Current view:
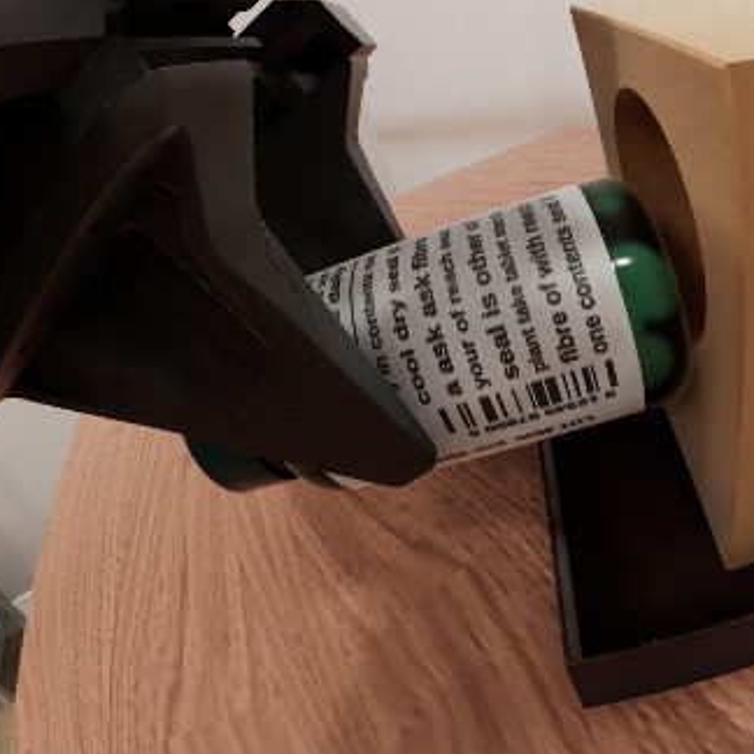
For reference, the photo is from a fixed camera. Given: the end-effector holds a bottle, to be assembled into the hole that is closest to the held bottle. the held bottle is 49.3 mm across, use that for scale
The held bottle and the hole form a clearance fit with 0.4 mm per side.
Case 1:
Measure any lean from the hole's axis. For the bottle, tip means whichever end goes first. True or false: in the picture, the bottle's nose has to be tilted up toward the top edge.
False

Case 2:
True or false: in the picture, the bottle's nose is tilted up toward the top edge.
True

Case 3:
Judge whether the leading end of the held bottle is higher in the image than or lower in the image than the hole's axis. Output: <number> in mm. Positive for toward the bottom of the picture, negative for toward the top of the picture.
+12.8

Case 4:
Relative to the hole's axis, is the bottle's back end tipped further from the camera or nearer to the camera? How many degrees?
Further, 1 degree

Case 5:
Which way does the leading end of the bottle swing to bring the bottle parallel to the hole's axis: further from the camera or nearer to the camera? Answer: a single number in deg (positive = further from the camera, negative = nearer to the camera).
+1

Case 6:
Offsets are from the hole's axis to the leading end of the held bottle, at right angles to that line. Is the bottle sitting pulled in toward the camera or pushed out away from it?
Pushed out away from the camera, 12.3 mm.

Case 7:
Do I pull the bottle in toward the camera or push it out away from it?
Pull it in toward the camera, 12.3 mm.

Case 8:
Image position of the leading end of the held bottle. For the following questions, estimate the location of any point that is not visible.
(657, 283)

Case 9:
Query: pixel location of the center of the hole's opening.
(656, 217)

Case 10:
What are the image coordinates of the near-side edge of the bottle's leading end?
(681, 284)

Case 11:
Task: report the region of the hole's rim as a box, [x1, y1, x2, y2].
[614, 87, 706, 345]

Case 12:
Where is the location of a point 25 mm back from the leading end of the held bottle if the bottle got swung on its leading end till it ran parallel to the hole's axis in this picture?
(543, 314)

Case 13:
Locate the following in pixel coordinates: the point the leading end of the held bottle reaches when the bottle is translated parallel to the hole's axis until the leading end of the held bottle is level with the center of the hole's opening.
(660, 282)
